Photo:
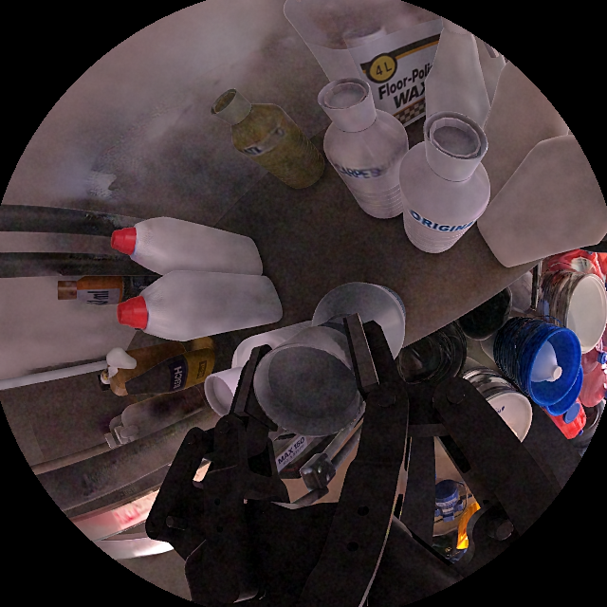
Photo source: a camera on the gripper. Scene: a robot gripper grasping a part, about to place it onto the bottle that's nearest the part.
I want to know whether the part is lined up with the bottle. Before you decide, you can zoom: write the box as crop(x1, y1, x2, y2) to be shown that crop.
crop(260, 280, 400, 420)
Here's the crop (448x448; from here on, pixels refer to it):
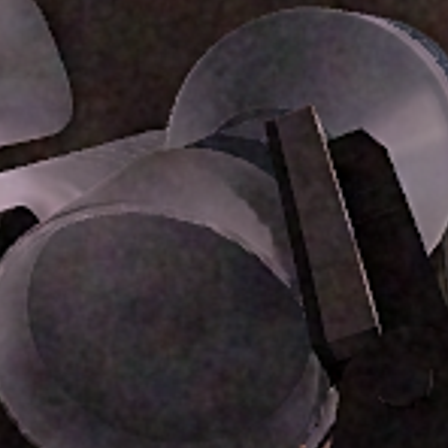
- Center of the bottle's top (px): (228, 222)
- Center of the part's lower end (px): (194, 261)
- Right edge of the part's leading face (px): (315, 265)
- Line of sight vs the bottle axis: 25°
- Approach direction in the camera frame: [0.45, -0.06, 0.89]
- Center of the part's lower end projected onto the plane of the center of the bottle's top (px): (241, 225)
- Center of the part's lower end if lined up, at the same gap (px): (179, 258)
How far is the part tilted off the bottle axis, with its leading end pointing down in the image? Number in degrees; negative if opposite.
-5
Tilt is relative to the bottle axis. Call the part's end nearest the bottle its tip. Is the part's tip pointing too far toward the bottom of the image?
No
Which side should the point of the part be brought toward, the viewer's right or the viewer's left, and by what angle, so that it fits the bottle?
The viewer's right, 12°
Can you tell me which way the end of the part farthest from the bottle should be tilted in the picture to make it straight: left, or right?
Left
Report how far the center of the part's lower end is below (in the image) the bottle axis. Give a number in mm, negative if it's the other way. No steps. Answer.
0.3
